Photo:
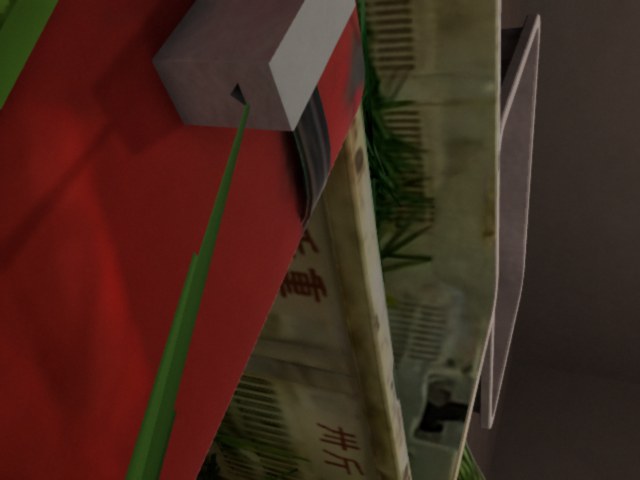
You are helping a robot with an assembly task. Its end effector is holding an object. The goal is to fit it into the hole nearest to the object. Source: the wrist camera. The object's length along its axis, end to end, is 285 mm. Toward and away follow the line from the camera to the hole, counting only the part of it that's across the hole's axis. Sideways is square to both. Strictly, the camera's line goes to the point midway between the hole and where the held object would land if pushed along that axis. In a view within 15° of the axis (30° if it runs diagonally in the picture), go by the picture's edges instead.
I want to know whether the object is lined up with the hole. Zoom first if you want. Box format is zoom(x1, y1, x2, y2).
zoom(150, 40, 340, 230)
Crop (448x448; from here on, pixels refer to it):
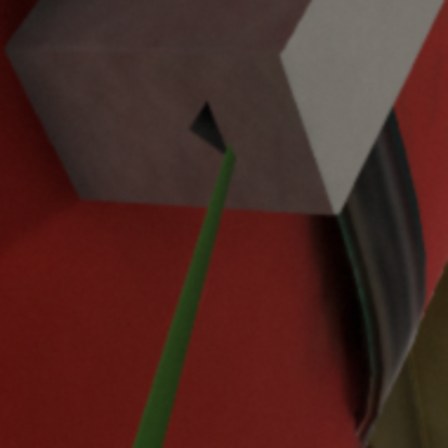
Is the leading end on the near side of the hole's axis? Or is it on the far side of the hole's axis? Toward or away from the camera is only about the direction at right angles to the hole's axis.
near side
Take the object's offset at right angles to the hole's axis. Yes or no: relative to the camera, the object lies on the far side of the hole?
No
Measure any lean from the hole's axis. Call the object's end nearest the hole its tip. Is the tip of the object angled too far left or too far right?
Too far left
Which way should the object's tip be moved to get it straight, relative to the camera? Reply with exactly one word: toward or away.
toward
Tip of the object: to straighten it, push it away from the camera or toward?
Toward
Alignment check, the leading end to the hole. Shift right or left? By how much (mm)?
left, 2.8 mm
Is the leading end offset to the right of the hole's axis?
yes
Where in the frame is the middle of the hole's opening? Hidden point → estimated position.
[203, 129]
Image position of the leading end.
[230, 149]
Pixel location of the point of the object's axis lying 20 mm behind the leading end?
[181, 317]
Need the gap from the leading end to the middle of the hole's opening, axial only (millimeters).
3.5 mm
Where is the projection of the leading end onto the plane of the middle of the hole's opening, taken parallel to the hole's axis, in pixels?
[245, 122]
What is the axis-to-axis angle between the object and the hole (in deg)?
11.9°
